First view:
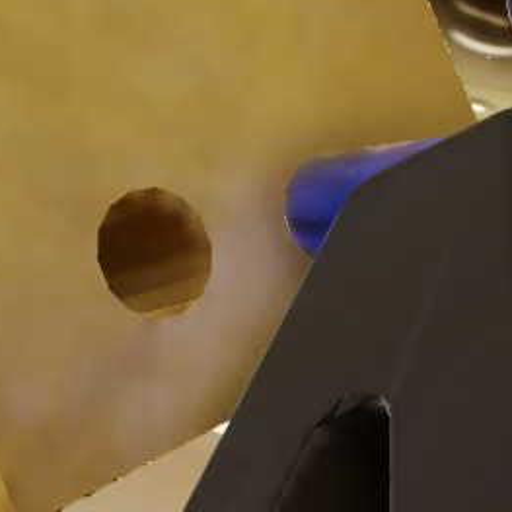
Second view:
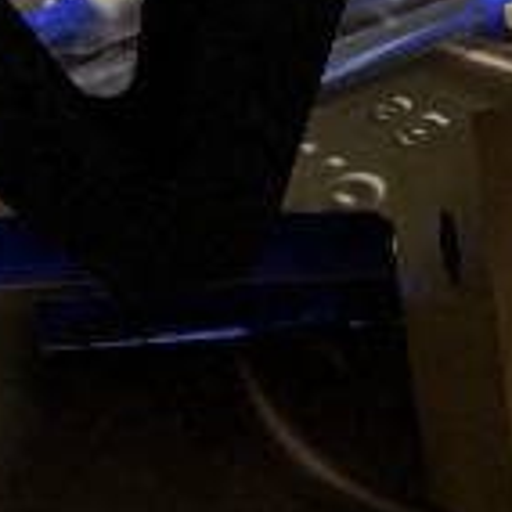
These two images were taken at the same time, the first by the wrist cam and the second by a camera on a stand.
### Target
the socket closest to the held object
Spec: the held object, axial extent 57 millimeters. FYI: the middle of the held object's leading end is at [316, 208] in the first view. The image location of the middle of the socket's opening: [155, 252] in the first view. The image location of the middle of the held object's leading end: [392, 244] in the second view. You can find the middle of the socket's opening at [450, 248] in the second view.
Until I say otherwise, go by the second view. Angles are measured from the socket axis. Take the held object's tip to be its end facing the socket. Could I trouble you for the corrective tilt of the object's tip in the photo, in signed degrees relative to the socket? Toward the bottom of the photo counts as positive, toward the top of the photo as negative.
-6.1°
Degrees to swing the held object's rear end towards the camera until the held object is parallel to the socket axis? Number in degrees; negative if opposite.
-6.0
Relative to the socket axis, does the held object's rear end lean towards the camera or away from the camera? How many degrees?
towards, 6.0 degrees
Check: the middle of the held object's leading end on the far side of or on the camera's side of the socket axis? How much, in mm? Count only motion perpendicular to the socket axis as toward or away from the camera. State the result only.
far side, 10 mm
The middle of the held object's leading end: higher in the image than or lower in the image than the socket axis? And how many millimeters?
higher, 1 mm
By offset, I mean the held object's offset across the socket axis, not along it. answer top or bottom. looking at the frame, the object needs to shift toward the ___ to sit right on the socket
bottom
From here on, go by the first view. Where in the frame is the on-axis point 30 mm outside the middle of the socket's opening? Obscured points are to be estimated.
[458, 149]
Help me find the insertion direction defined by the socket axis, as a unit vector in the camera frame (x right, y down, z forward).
[-0.53, 0.26, 0.81]
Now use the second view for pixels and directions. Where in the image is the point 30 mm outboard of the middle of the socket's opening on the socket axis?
[141, 290]
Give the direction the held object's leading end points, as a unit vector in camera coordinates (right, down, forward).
[0.94, -0.07, 0.33]
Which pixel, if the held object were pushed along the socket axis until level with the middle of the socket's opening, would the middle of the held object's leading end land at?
[427, 239]
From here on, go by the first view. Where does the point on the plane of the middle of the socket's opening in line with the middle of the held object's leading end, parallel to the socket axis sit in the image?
[284, 218]
